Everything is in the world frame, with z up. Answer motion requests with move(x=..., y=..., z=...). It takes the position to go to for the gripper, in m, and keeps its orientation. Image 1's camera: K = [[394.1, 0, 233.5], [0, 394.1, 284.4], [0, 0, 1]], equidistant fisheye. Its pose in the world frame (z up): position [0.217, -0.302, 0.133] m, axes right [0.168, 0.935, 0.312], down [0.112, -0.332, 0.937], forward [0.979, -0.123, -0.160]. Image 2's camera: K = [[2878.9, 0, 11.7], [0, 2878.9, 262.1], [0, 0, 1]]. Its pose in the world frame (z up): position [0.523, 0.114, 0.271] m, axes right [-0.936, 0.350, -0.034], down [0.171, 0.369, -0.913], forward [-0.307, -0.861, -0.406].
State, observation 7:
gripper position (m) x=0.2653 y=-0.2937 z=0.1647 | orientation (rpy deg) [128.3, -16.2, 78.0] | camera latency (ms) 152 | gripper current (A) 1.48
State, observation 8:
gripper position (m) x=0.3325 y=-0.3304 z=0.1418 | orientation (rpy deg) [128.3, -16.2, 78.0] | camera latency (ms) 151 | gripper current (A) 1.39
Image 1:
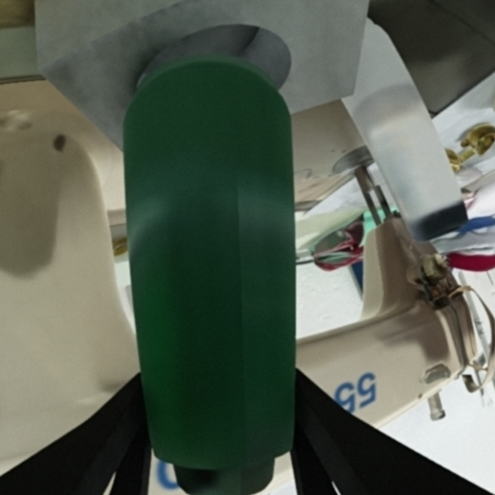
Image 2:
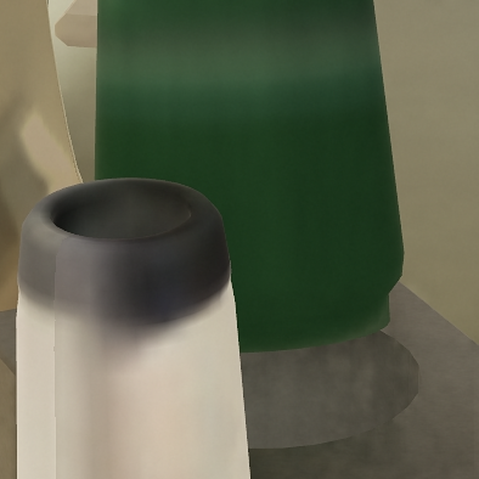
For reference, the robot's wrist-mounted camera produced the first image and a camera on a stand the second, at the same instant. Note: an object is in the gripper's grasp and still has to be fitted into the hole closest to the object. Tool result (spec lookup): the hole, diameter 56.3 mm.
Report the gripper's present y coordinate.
-0.3304
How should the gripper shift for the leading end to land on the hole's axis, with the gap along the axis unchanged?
move(x=0.3334, y=-0.3250, z=0.1418)
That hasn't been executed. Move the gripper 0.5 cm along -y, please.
move(x=0.3325, y=-0.3354, z=0.1418)
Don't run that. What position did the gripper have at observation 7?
x=0.2653 y=-0.2937 z=0.1647
